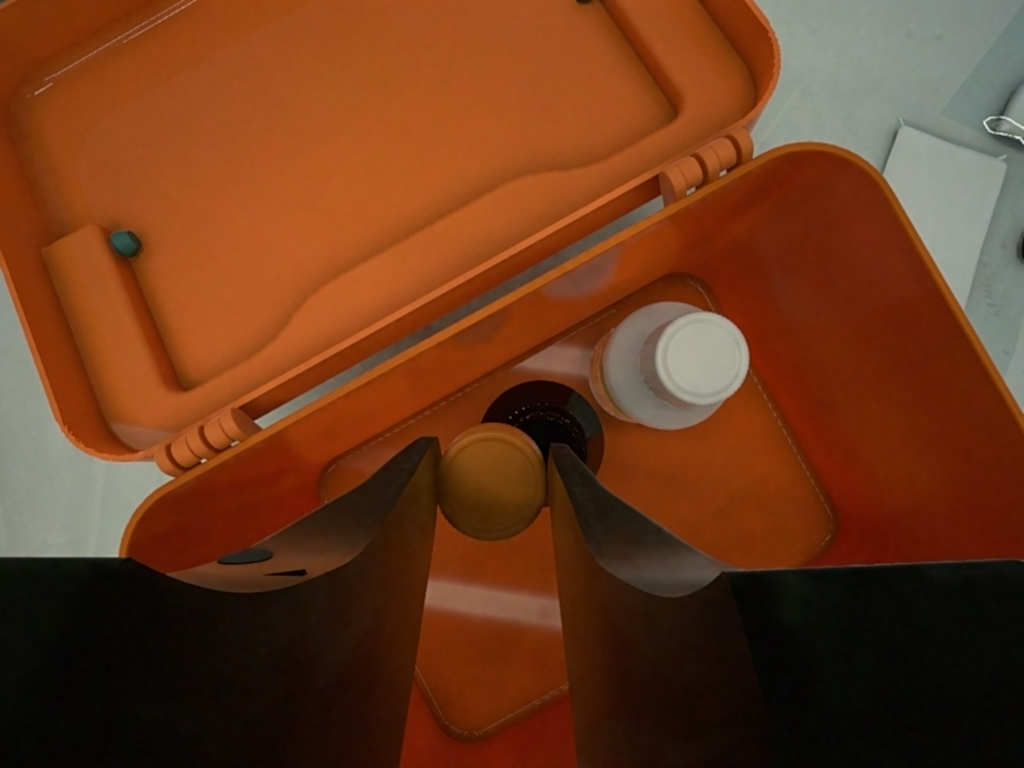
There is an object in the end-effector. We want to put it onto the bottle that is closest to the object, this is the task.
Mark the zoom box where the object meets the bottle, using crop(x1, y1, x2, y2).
crop(330, 330, 630, 630)
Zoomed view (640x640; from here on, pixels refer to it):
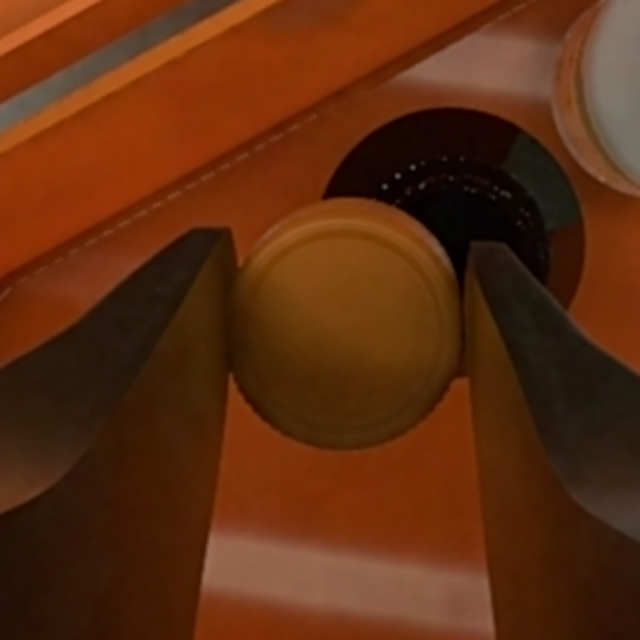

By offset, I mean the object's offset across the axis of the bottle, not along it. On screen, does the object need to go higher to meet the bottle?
Yes

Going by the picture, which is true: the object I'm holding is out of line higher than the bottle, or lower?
lower

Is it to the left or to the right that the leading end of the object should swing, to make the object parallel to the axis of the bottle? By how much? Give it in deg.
1° right

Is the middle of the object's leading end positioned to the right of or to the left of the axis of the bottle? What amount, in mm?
14.2 mm left

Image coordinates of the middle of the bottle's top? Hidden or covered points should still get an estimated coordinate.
(455, 263)

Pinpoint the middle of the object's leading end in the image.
(348, 311)

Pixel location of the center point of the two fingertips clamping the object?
(343, 218)

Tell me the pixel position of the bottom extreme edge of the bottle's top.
(456, 351)

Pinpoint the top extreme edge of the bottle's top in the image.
(455, 175)

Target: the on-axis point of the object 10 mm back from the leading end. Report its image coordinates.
(345, 323)

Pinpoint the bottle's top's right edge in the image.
(543, 263)

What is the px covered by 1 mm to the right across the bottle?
7.3

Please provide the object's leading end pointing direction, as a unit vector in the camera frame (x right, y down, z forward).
[0.01, 0.01, 1.00]

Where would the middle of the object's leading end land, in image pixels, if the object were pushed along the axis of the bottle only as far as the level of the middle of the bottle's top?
(353, 299)
